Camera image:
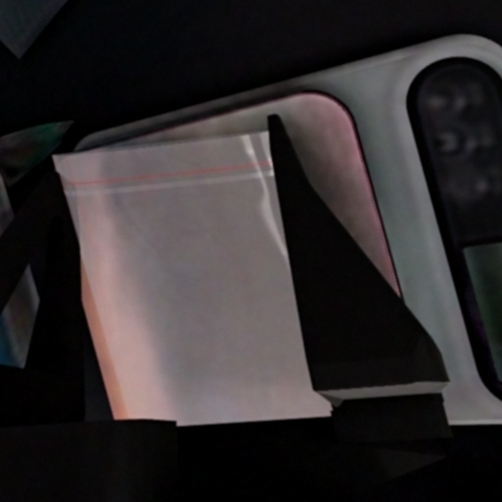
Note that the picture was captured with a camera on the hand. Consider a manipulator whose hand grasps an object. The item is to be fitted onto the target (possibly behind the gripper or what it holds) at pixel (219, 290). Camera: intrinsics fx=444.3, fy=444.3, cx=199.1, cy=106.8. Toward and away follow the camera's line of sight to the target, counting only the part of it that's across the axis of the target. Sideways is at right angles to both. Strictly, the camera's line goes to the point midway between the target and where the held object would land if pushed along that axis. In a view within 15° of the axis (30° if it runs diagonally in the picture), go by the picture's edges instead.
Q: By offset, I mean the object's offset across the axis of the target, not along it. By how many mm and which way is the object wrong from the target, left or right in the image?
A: 5 mm left
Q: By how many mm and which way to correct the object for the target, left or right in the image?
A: 5 mm right
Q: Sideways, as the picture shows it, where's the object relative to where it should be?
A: Too far left
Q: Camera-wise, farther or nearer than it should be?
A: Nearer
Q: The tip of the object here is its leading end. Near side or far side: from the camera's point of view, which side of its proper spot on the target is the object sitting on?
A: Near side
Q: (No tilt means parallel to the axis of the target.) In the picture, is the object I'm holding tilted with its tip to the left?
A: Yes
